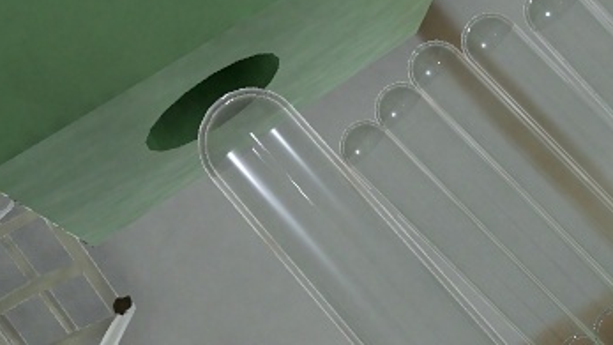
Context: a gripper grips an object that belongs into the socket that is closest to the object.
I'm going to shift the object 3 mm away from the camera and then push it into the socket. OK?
No. Tilt the object's back end 6.6 degrees left and 6.6 degrees towards the camera, pivoting on its leading end. Then make that move, and guide it straight in.
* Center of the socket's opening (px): (215, 103)
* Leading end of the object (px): (217, 101)
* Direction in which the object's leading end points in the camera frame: [-0.68, -0.72, 0.18]
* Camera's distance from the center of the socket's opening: 7.6 cm
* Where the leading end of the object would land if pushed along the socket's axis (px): (213, 96)
